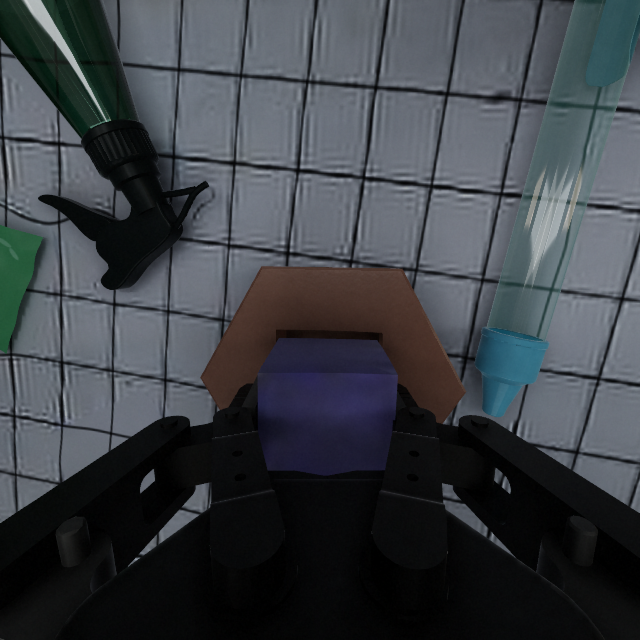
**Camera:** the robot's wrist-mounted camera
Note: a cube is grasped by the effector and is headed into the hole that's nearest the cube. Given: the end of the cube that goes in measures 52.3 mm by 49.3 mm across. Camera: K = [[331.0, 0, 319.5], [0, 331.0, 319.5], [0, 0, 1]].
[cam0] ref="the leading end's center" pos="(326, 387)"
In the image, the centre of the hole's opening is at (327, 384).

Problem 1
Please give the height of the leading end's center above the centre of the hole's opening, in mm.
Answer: 4.2 mm

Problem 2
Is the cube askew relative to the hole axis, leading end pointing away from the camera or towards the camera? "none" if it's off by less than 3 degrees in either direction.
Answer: none

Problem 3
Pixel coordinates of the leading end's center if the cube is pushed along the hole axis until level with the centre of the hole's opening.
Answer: (327, 384)

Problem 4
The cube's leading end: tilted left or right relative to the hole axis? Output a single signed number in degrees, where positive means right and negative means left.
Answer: -7

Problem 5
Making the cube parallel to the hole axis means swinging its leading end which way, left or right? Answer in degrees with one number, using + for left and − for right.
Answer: -7

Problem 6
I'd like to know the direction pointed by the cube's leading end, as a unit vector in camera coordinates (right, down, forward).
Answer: [0.00, -0.19, 0.98]

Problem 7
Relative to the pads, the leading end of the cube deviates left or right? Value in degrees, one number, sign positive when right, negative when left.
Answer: 0

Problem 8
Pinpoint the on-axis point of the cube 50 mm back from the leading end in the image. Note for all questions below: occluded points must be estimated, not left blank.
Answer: (330, 441)

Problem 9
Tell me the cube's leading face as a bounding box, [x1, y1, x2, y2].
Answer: [278, 337, 377, 434]
